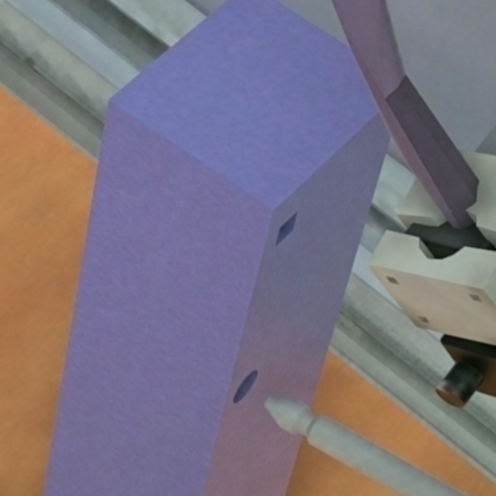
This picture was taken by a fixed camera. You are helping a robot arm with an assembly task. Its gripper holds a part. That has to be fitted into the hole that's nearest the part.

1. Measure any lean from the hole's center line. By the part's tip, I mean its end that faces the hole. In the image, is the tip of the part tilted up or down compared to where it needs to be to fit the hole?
down
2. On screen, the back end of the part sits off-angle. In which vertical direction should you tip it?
Down
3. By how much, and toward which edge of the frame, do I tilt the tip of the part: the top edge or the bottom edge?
5° toward the top edge
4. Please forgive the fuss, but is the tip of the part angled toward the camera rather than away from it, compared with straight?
No
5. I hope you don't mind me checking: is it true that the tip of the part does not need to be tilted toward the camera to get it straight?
No
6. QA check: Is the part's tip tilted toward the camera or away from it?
The tip is tilted 8° away from the camera.
